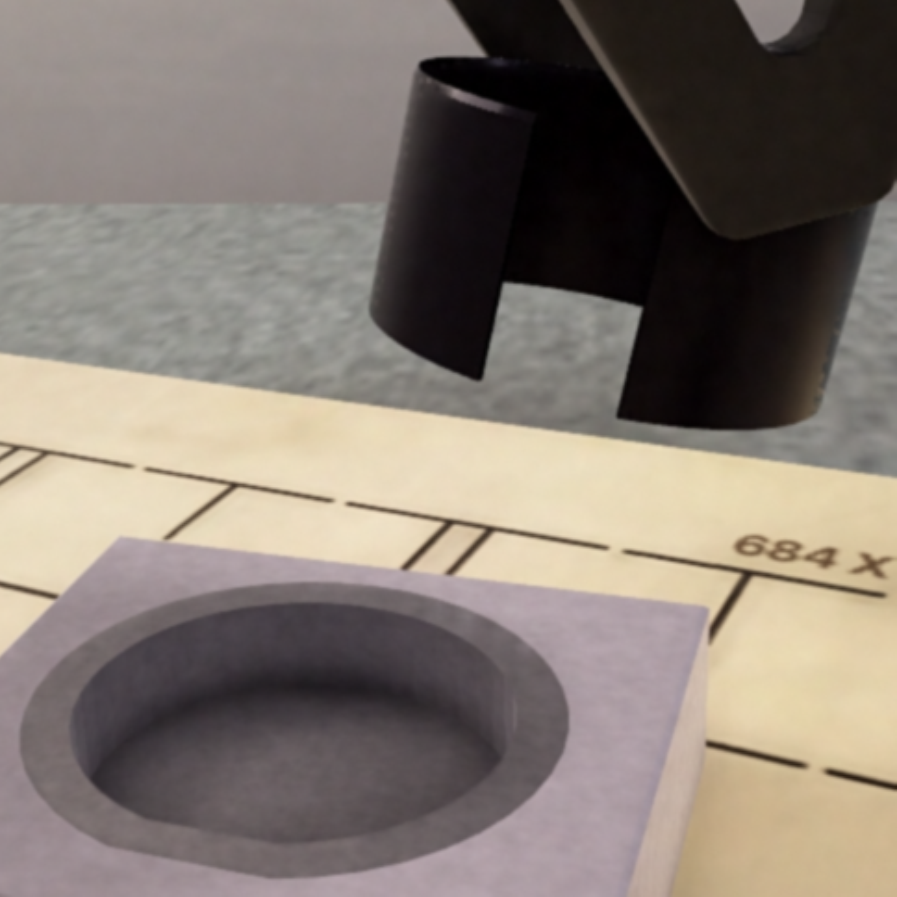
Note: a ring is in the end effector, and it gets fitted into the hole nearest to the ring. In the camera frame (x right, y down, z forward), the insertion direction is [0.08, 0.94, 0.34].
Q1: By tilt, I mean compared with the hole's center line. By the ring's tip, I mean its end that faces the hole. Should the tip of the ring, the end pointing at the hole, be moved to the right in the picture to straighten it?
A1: Yes
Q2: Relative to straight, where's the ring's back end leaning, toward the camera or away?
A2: It's leaning away from the camera.
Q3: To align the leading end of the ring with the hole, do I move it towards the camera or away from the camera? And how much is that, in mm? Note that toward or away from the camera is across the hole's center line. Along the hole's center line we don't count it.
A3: towards, 4.5 mm
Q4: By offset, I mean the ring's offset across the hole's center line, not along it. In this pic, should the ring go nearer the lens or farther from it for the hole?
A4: Nearer
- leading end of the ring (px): (590, 346)
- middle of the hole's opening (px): (290, 708)
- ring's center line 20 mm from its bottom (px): (637, 144)
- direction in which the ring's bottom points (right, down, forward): [-0.15, 0.94, 0.31]
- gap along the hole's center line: 37.6 mm
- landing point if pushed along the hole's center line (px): (589, 684)
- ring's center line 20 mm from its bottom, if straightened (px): (590, 144)
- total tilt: 13°
